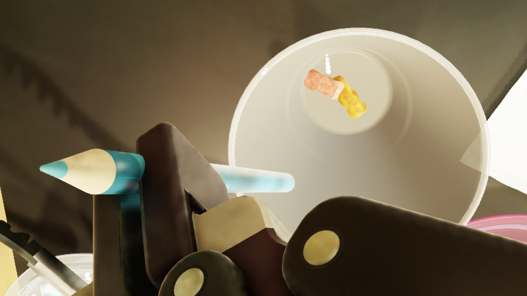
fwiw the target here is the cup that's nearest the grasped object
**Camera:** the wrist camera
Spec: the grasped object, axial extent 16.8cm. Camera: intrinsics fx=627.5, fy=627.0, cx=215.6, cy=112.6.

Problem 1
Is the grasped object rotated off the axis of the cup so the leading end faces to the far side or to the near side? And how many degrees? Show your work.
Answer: Leading end at [286, 182]
50 mm back along its center line: [254, 180]
If it were straight, that would be at [275, 228]
The difference has a component of 42.8 px to the near side
At about 3.05 px/mm, that's 42.8 / 3.05 = 14.0 mm
Its tail end leans asin(14.0 / 50) = 16° that way, so its leading end points to the far side
Final answer: Far side, 16°
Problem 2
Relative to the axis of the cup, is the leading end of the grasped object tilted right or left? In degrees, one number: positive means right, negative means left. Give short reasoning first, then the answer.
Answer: Leading end at [286, 182]
50 mm back along its center line: [254, 180]
If it were straight, that would be at [275, 228]
The difference has a component of 23.6 px left
At about 3.19 px/mm, that's 23.6 / 3.19 = 7.4 mm
Its tail end leans asin(7.4 / 50) = 9° that way, so its leading end points right
Final answer: +9
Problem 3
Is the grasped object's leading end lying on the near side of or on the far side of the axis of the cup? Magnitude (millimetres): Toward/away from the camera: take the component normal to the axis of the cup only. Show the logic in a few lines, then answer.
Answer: Leading end at [286, 182], cup at [354, 156]
Gap along the axis ≈ 2.9 mm
Pushed straight in, it lands at [286, 180]
Its miss has a component of 29.0 px to the far side
Scale that way ≈ 2.48 px/mm
Offset = 29.0 / 2.48 = 11.7 mm
Final answer: Far side, 11.7 mm
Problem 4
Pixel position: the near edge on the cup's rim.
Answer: [364, 33]
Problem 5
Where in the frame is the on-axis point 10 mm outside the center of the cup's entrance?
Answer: [355, 163]
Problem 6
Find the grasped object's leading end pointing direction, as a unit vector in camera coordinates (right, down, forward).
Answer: [0.31, 0.12, 0.95]
